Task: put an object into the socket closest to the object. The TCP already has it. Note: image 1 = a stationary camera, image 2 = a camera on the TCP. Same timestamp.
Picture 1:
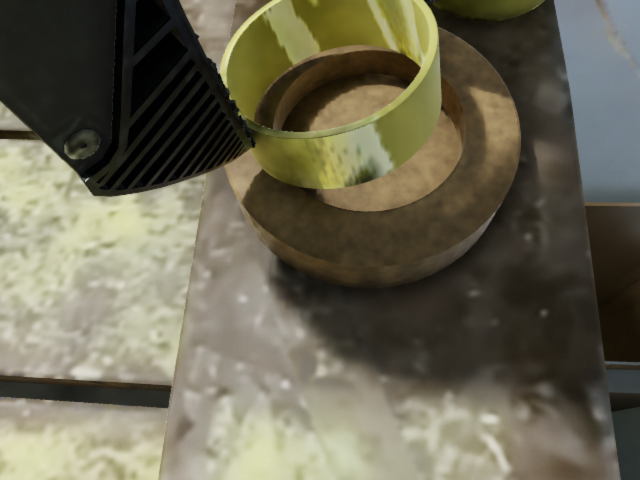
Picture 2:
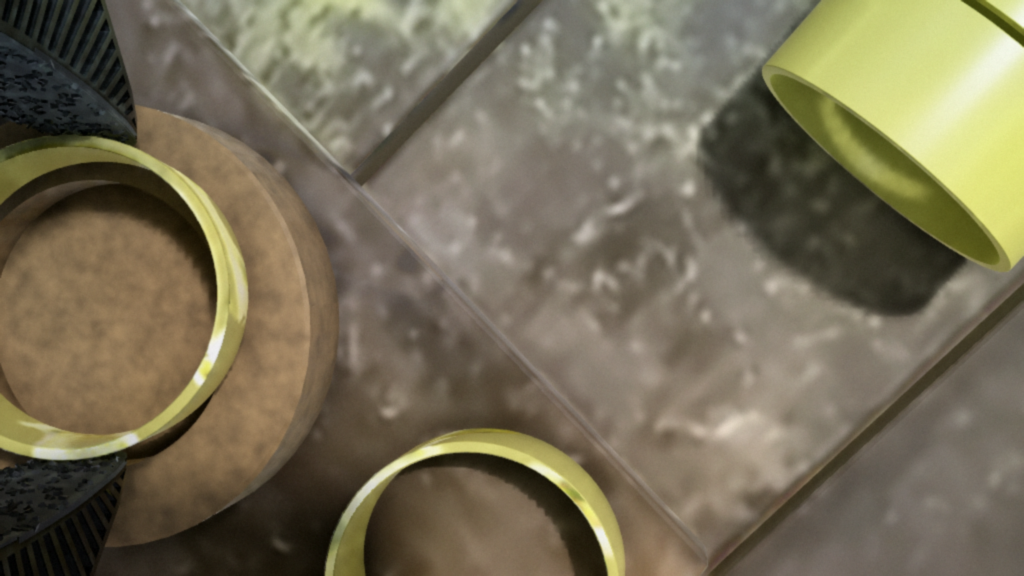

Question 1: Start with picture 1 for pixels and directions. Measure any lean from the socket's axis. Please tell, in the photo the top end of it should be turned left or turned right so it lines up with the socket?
right

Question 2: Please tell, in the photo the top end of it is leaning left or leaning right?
left

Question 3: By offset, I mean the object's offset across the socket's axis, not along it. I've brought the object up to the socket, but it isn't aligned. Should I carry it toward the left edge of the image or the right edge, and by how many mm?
The right edge, 7.5 mm

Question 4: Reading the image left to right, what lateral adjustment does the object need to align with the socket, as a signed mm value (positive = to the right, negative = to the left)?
+7.5 mm

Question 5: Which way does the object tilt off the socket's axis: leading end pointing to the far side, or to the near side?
Near side

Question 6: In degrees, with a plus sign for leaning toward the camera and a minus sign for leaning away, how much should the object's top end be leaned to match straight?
+7°
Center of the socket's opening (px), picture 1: (368, 125)
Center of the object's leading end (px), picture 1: (341, 110)
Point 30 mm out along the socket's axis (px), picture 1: (373, 46)
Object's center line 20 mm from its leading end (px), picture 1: (324, 50)
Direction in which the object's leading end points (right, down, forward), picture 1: [0.23, 0.49, 0.84]
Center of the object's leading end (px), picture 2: (102, 297)
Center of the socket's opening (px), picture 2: (93, 325)
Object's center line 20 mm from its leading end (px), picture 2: (67, 296)
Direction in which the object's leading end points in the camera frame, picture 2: [-0.07, 0.02, 1.00]
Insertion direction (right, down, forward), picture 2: [0.14, -0.03, 0.99]
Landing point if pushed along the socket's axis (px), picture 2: (119, 296)
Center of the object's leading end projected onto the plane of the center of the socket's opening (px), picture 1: (341, 124)

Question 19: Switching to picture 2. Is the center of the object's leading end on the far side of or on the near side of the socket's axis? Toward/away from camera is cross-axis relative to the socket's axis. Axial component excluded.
Near side

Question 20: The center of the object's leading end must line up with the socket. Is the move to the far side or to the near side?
Far side

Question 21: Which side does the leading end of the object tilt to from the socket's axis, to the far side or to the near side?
Far side

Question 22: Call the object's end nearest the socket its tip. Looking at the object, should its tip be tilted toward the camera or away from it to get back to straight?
toward
